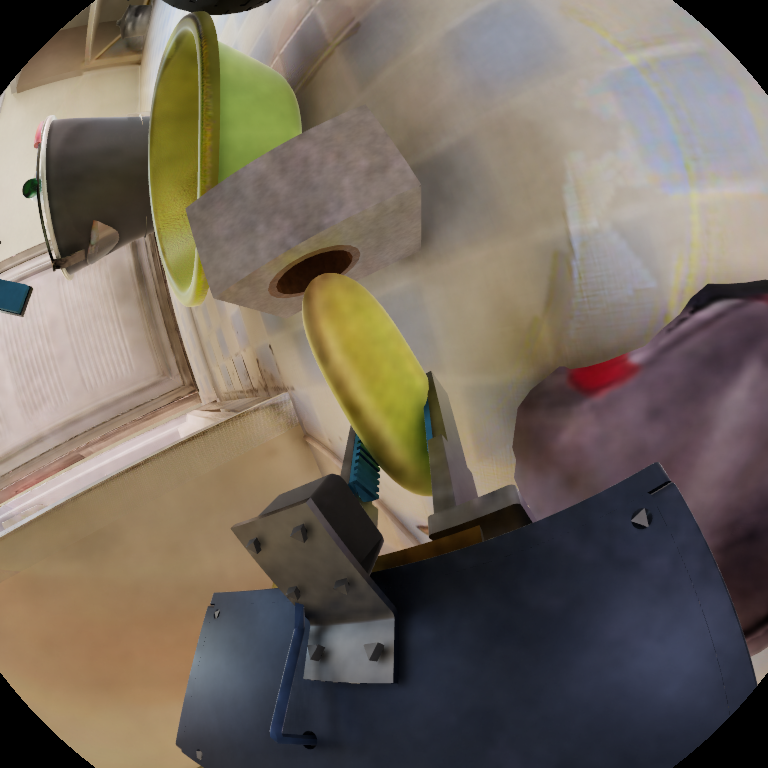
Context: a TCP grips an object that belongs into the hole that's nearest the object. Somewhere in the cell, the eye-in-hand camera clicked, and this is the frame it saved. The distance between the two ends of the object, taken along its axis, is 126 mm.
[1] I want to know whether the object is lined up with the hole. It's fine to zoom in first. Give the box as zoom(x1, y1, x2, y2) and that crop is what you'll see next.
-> zoom(220, 200, 550, 530)
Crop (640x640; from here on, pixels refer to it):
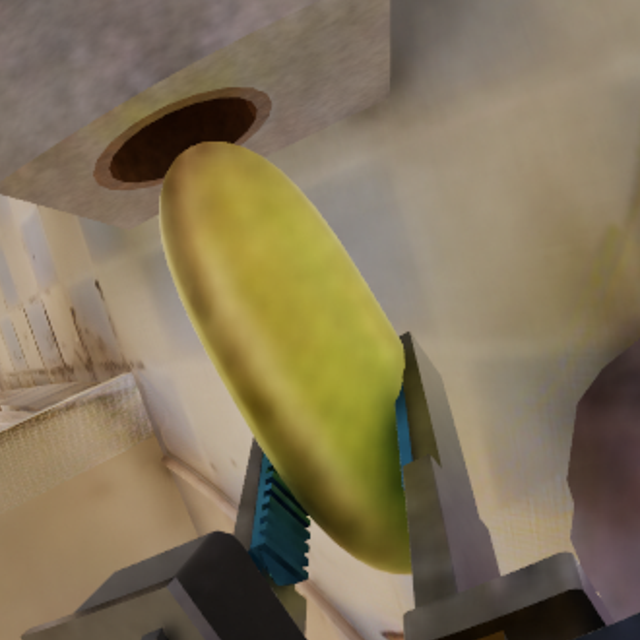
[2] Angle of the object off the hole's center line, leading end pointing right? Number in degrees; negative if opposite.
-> -4
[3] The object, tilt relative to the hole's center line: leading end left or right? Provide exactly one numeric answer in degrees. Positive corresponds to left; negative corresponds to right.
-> 4
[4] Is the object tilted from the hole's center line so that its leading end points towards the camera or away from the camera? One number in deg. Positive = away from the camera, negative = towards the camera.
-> 5
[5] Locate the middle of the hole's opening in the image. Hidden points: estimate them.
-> (184, 142)
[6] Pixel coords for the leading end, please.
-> (192, 152)
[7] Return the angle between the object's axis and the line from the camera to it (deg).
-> 65
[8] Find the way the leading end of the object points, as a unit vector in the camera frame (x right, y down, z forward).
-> [-0.49, -0.87, 0.06]
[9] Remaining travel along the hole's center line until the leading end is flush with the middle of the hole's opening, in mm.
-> 3.5 mm
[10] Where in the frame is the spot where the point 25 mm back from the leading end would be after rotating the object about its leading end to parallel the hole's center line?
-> (230, 232)
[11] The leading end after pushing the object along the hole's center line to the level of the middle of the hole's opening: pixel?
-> (187, 141)
